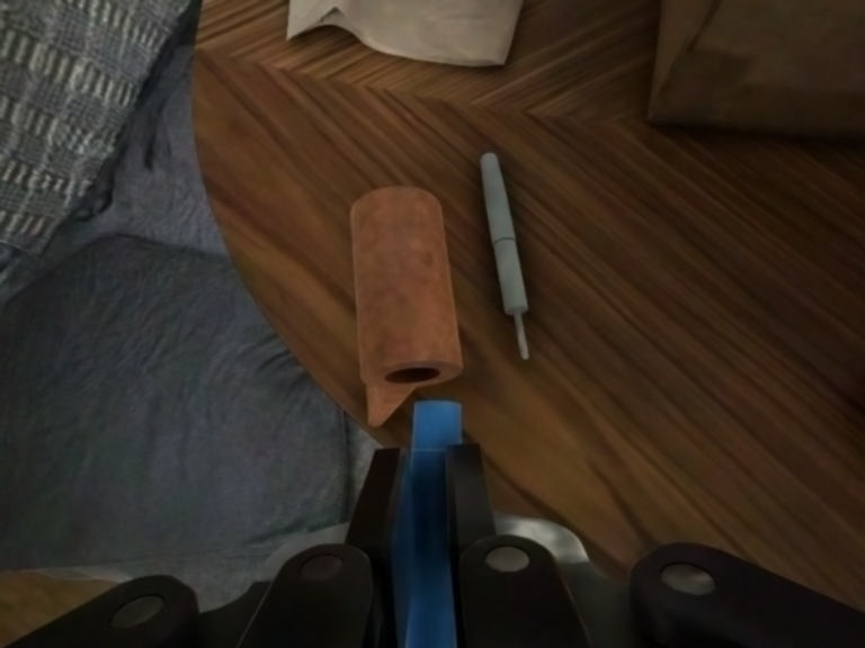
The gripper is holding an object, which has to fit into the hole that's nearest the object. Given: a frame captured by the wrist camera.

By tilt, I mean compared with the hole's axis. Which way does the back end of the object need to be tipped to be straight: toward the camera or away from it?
The back end needs to be tipped toward the camera.
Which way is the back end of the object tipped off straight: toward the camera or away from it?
The back end is tipped away from the camera.
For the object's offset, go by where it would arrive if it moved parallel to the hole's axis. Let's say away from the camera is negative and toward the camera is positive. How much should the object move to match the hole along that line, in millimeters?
-3 mm
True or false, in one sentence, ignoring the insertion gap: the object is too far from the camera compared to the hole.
False, it is not too far from the camera.
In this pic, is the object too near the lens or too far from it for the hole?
Too near
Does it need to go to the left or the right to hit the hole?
left
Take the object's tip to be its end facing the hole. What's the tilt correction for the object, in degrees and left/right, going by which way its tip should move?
8° left
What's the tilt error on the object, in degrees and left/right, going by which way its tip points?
8° right
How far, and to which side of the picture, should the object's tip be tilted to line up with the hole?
8° to the left
